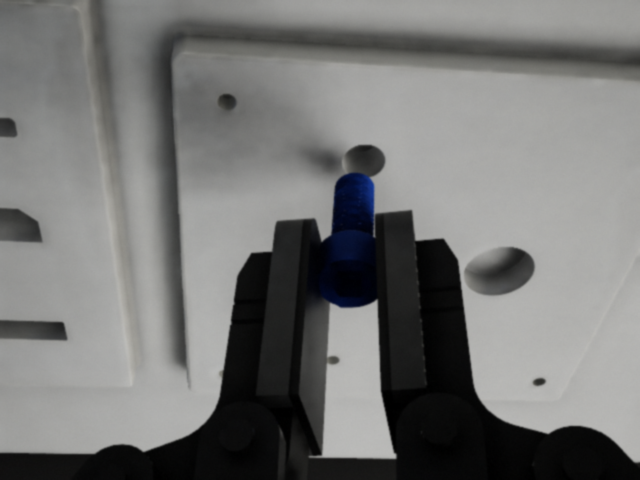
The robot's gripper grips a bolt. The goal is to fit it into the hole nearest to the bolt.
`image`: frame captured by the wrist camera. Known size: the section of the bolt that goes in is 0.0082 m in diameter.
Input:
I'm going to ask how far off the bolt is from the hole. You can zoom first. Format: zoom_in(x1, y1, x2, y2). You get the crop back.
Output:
zoom_in(280, 120, 470, 310)
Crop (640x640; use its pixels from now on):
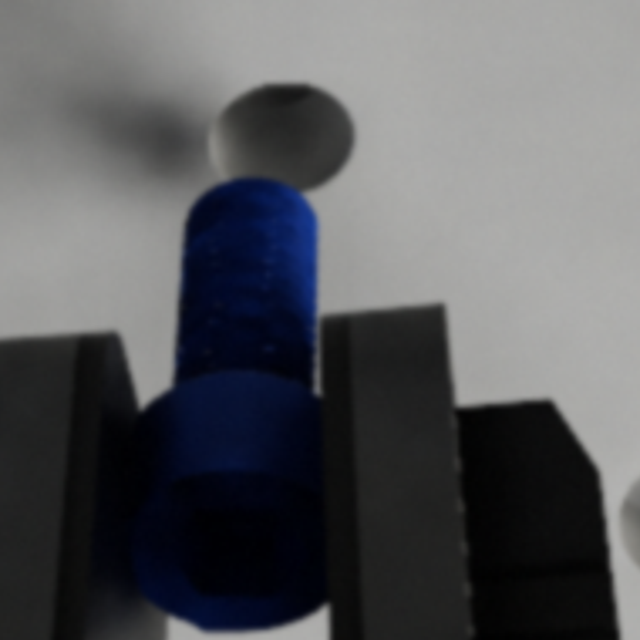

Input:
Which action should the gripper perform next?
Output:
Tilt the bolt's tail end 5° right and 2° away from the camera, pivoting on its leading end. Shift the bolt 3 mm right and 2 mm toward the camera. Then push it straight in.
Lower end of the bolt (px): [251, 227]
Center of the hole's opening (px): [282, 141]
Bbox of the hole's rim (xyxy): [211, 85, 351, 195]
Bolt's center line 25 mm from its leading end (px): [238, 512]
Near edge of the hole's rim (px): [276, 85]
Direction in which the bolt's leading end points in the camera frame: [0.06, -0.67, 0.74]
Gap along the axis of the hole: 6 mm
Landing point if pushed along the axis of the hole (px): [244, 166]
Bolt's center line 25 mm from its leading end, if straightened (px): [281, 522]
